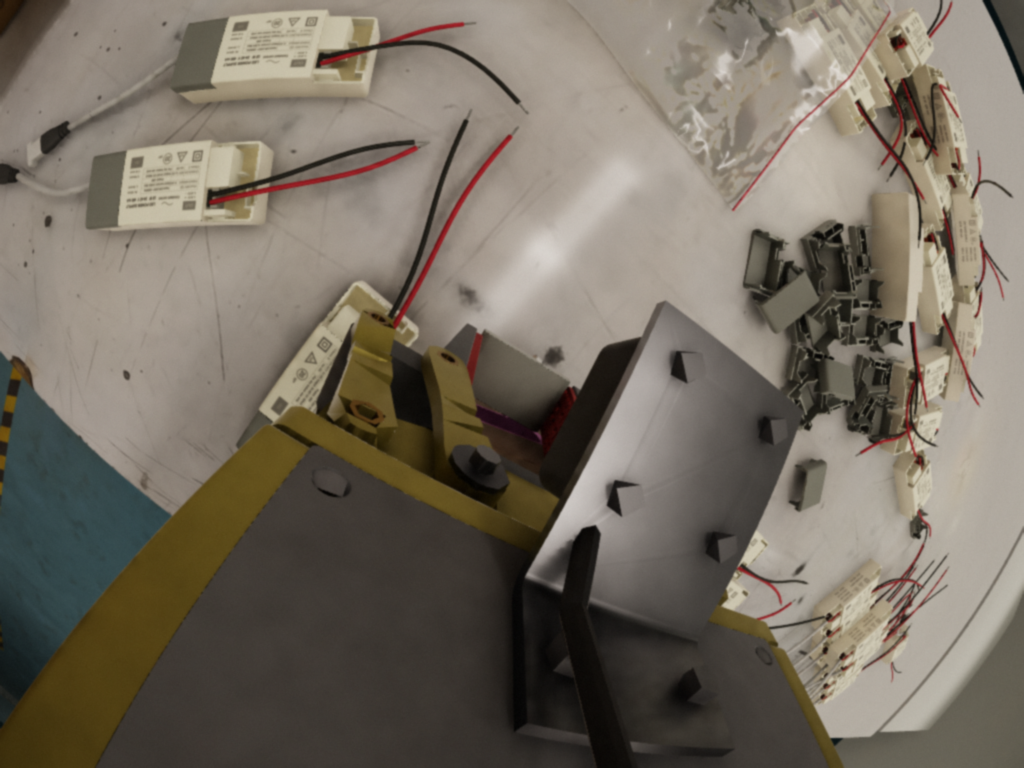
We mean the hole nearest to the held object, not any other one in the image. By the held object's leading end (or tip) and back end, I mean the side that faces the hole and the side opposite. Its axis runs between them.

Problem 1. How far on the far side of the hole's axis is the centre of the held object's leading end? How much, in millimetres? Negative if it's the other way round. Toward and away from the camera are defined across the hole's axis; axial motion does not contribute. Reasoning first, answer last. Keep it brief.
Leading end at [496, 404], hole at [490, 417]
Gap along the axis ≈ 6.7 mm
Pushed straight in, it lands at [489, 418]
Its miss has a component of 1.6 px closer to the camera
Scale that way ≈ 0.56 px/mm
Offset = 1.6 / 0.56 = 2.9 mm
Answer: -2.9
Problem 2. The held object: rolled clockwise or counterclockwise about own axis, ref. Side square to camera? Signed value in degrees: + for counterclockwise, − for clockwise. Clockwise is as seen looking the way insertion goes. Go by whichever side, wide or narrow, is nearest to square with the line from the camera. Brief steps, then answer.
Across its leading end, its midline runs from [454, 379] to [537, 427]
Square to the camera, that would run from [455, 378] to [537, 429]
So it's rolled about 7° counterclockwise
Answer: 7
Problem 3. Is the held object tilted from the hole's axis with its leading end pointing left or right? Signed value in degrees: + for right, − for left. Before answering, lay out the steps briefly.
Leading end at [496, 404]
20 mm back along its center line: [521, 363]
If it were straight, that would be at [516, 360]
The difference has a component of 5.6 px right
At about 2.47 px/mm, that's 5.6 / 2.47 = 2.3 mm
Its back end leans asin(2.3 / 20) = 7° that way, so its leading end points left
Answer: -7
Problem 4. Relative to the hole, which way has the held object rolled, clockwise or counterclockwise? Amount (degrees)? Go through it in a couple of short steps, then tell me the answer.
Across its leading end, its midline runs from [454, 379] to [537, 427]
Matched to the hole, that would run from [454, 382] to [536, 424]
So it's rolled about 10° clockwise
Answer: Clockwise, 10 degrees
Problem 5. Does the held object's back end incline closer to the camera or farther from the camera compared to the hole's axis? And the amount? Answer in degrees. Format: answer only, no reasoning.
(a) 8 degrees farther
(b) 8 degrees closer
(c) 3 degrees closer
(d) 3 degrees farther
c
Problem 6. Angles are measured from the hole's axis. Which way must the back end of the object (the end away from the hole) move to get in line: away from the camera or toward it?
Away from the camera
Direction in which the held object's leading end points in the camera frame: [-0.52, 0.83, 0.20]
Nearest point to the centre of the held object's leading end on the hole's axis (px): [497, 403]
